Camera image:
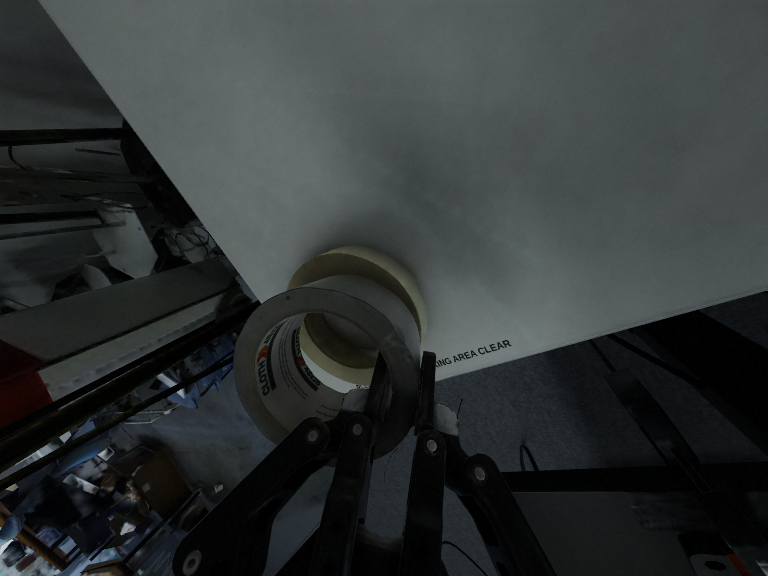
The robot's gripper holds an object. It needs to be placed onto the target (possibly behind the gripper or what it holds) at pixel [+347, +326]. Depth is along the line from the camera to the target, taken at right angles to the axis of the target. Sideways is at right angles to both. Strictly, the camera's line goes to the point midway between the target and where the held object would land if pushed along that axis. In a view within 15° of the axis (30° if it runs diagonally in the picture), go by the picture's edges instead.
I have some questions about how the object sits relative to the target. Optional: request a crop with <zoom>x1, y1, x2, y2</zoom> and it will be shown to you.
<zoom>200, 190, 450, 440</zoom>
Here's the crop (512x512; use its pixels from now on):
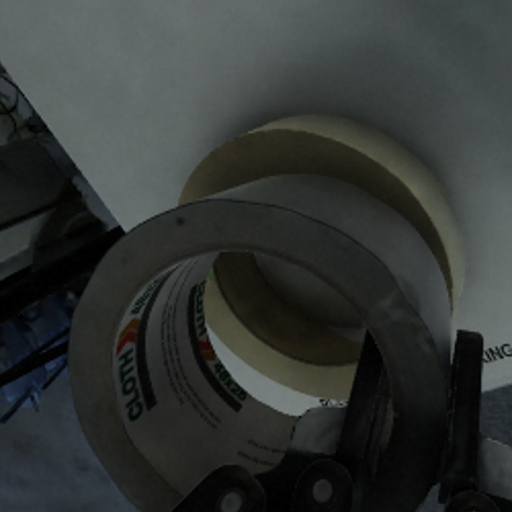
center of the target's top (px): (301, 279)
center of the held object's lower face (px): (304, 317)
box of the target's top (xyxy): [173, 129, 453, 402]
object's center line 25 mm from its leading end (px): (279, 351)
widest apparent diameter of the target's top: 309 px
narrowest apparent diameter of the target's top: 240 px
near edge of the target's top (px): (389, 170)
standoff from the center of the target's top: 16.2 mm
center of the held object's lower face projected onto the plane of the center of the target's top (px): (323, 293)
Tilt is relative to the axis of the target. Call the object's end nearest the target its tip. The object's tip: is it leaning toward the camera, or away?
away
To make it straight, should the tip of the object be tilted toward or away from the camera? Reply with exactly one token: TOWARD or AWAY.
TOWARD
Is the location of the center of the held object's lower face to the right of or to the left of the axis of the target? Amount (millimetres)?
9.7 mm right
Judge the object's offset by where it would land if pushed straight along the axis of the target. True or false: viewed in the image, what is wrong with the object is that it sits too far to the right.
True
